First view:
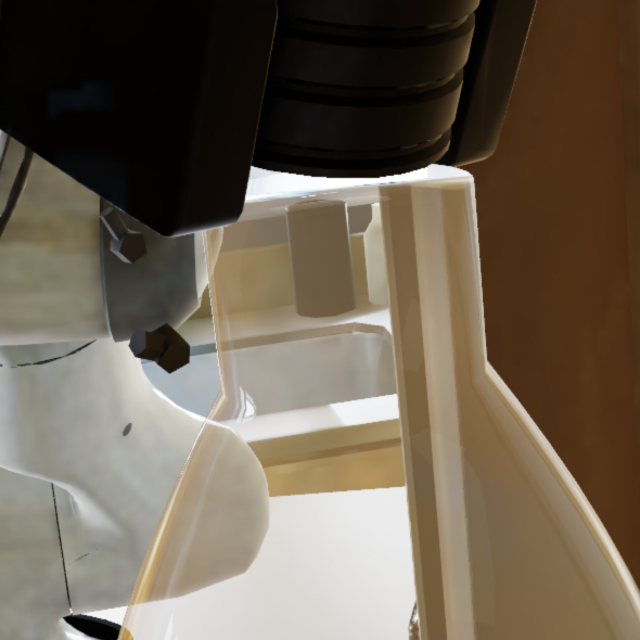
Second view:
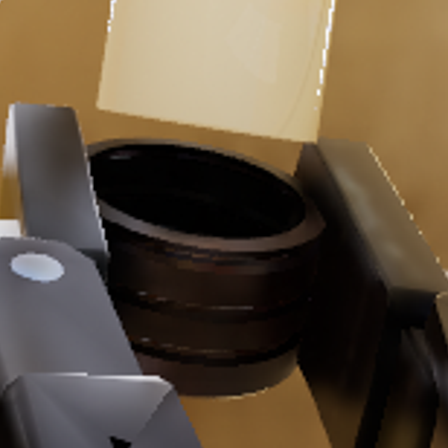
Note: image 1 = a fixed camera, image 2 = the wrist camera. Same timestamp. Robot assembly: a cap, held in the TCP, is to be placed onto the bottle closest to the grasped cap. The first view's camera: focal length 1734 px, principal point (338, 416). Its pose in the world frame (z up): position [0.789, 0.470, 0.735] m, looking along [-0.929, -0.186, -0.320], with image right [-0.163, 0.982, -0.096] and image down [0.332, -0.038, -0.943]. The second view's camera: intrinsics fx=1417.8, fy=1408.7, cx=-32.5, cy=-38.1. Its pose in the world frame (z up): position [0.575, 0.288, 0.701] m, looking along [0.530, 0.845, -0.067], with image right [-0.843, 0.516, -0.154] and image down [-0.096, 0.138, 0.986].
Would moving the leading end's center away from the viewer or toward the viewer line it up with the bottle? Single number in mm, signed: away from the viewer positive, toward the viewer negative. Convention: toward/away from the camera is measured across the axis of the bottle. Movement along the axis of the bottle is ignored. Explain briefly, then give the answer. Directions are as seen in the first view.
The first view: leading end at (288, 113), bottle at (336, 190)
The second view: leading end at (192, 187), bottle at (204, 124)
Let g be the gap along the axis, d the offset away from the first view's camera, and s the offset to the right in the first view
s ≈ -3.6 mm
In the first view it looks 7.3 mm out along the axis: 0.98 g + 0.2 d = 7.3
In the second view it looks -0.3 mm across the axis (right is positive): 0.84 d + 0.54 s = -0.3
Solving: g = 7.0 mm, d = 2.0 mm
Answer: -2.0
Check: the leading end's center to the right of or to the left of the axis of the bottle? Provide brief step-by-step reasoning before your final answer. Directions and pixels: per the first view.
Leading end at (288, 113), bottle at (336, 190)
Gap along the axis ≈ 7.1 mm
Pushed straight on, it lands at (296, 190)
Its miss has a component of 39.0 px to the left
Scale that way ≈ 10.93 px/mm
Offset = 39.0 / 10.93 = 3.6 mm
Answer: left
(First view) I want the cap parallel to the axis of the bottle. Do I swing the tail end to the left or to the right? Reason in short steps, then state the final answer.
Leading end at (288, 113)
10 mm back along its center line: (306, 6)
If it were straight, that would be at (276, 1)
The difference has a component of 28.6 px to the right
At about 11.31 px/mm, that's 28.6 / 11.31 = 2.5 mm
Its tail end leans asin(2.5 / 10) = 14° that way, so its leading end points to the left
Answer: left
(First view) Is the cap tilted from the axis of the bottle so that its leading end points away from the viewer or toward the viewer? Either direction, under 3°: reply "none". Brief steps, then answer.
If it were straight, the cap would be seen about 81° from end-on
It's seen about 70° from end-on
Its tail end leans 81 - 70 = 11° toward the viewer, so its leading end points away from the viewer
Answer: away
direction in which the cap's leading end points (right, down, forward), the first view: [-0.17, 0.86, 0.49]
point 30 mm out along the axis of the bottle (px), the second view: (167, 386)
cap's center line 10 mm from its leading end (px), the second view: (178, 268)
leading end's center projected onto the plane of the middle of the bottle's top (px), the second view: (202, 125)
